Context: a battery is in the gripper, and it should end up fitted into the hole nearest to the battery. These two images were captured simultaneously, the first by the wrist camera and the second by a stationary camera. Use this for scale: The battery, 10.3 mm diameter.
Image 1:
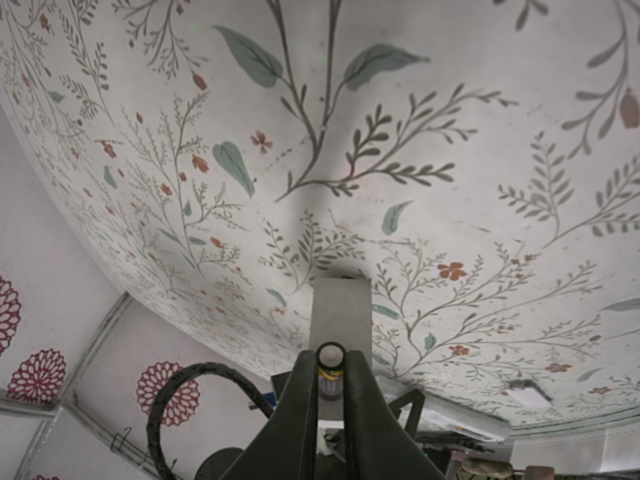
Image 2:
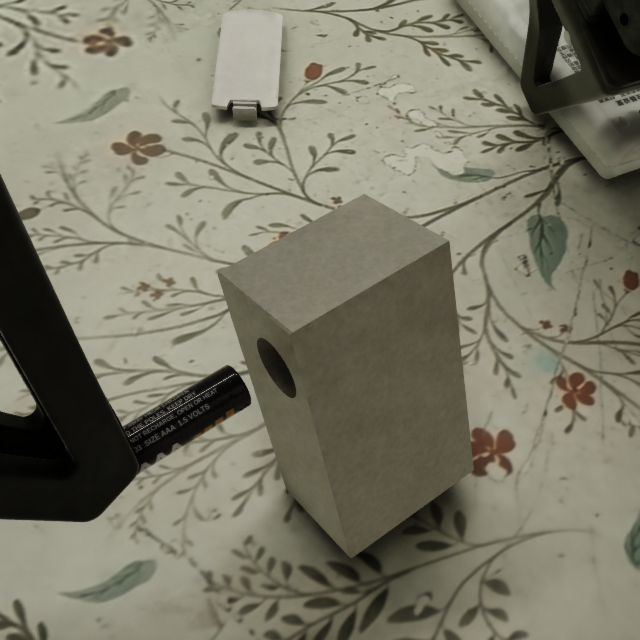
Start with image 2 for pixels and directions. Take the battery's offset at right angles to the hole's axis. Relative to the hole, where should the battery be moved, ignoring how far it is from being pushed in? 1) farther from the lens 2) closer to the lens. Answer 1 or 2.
1

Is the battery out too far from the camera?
No

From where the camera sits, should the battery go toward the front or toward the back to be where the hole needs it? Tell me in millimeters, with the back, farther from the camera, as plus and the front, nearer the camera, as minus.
+1.1 mm

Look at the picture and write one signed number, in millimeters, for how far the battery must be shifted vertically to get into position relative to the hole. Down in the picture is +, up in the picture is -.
+1.1 mm
